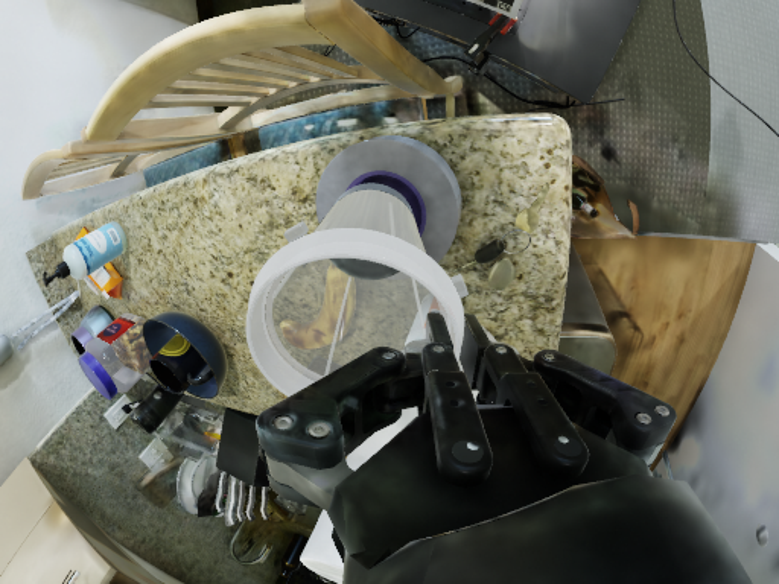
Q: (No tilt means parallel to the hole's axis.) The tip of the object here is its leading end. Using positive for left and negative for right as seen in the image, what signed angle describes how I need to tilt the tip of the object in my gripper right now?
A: -15.6°
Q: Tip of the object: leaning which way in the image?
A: Left
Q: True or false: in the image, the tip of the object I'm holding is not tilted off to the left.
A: False
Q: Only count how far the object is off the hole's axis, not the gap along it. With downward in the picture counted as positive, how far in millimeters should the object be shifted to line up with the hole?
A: +3.5 mm
